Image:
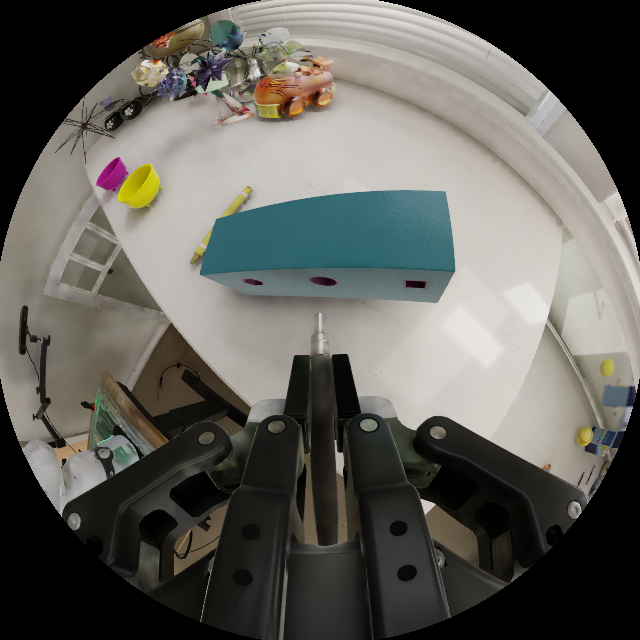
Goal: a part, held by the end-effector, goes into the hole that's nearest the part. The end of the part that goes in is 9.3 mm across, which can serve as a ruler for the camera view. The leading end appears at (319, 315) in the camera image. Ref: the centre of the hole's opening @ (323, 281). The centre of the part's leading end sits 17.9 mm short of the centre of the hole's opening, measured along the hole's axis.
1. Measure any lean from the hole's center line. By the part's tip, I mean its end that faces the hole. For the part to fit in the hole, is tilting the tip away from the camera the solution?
No
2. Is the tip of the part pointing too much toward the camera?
No
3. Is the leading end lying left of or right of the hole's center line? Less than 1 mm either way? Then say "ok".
ok
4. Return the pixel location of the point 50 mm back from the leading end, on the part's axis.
(322, 417)
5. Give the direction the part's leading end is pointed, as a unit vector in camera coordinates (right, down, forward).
[-0.03, -0.90, 0.43]
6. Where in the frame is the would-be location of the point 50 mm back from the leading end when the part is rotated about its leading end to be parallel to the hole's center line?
(306, 412)
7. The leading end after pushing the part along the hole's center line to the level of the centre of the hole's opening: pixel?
(323, 281)
